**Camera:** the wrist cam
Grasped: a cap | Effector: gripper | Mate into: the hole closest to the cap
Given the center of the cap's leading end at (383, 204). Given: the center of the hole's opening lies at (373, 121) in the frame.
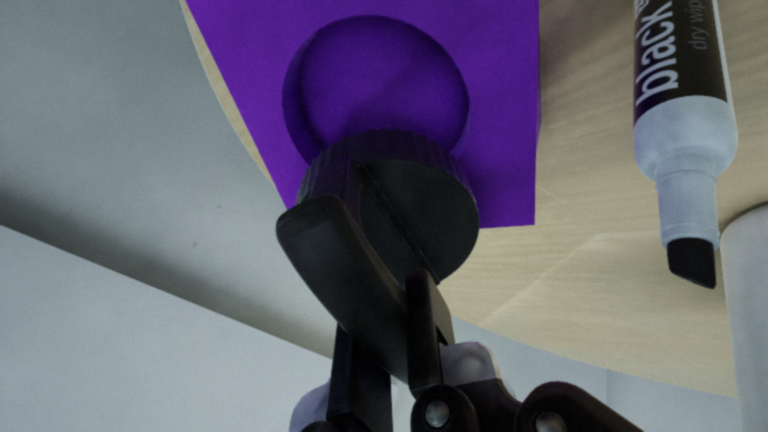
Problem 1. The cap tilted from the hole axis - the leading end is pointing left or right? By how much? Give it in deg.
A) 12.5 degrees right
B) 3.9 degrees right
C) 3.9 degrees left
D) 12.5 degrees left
D
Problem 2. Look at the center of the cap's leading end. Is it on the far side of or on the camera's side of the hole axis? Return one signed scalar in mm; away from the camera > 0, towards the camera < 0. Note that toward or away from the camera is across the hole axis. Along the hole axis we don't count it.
+28.5
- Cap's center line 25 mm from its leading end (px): (387, 247)
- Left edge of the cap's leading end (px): (299, 186)
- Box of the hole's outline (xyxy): [282, 15, 470, 198]
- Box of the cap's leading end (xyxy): [298, 127, 467, 262]
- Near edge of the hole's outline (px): (404, 21)
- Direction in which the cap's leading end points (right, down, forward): [-0.05, -0.64, 0.77]
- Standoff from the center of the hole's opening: 9.2 mm
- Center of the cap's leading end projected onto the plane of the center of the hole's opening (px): (387, 192)
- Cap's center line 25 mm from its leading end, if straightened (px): (372, 246)
